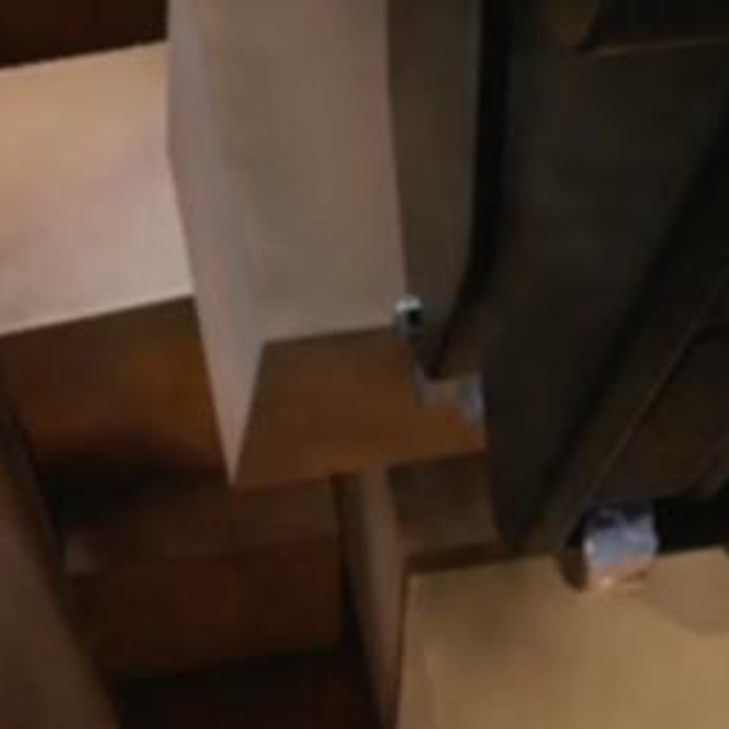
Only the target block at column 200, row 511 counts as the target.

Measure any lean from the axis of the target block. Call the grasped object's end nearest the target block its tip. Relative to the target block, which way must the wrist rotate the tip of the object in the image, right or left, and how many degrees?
Right, 9 degrees
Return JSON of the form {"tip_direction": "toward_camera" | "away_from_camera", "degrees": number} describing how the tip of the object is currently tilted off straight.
{"tip_direction": "away_from_camera", "degrees": 14}
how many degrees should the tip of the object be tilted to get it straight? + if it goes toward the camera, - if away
+14°
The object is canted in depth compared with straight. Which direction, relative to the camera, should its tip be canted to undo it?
Toward the camera
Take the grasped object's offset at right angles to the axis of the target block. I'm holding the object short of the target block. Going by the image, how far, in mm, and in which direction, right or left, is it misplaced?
34.3 mm, right
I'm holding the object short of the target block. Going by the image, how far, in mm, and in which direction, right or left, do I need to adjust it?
34.3 mm, left
